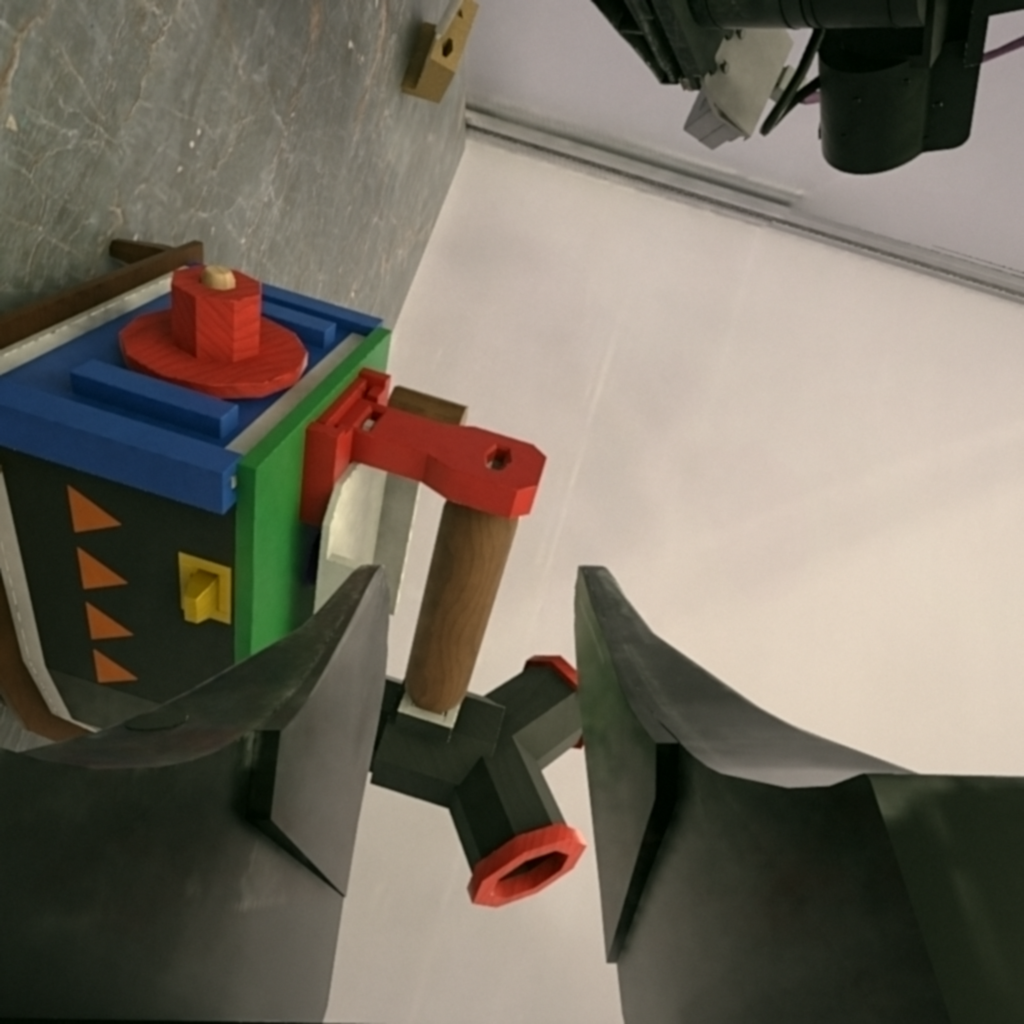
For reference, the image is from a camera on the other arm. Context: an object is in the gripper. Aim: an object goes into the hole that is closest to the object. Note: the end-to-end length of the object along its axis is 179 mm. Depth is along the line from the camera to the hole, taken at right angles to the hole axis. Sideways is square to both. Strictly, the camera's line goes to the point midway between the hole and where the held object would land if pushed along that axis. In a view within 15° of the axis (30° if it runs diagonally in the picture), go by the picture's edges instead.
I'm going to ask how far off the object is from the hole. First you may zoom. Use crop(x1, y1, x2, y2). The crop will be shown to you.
crop(400, 0, 500, 100)
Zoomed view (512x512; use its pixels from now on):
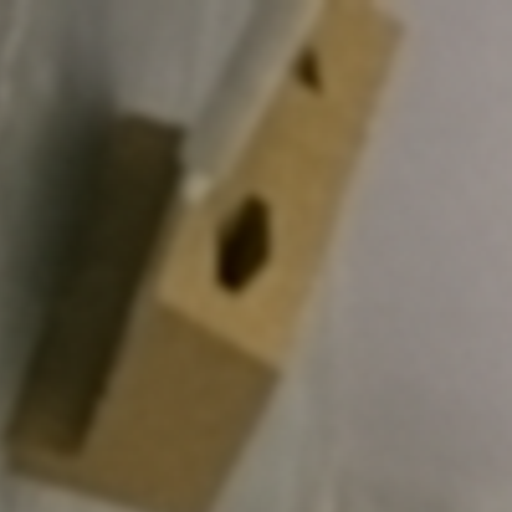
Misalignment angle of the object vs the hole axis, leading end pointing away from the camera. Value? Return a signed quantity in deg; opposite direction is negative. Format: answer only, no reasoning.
13
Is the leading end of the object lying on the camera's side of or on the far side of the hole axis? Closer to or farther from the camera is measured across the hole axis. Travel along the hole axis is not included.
Far side
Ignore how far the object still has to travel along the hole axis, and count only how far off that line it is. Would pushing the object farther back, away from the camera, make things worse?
Yes
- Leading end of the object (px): [199, 169]
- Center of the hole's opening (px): [243, 243]
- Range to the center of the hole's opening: 62.6 cm
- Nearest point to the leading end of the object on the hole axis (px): [249, 231]
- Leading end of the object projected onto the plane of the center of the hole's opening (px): [193, 182]
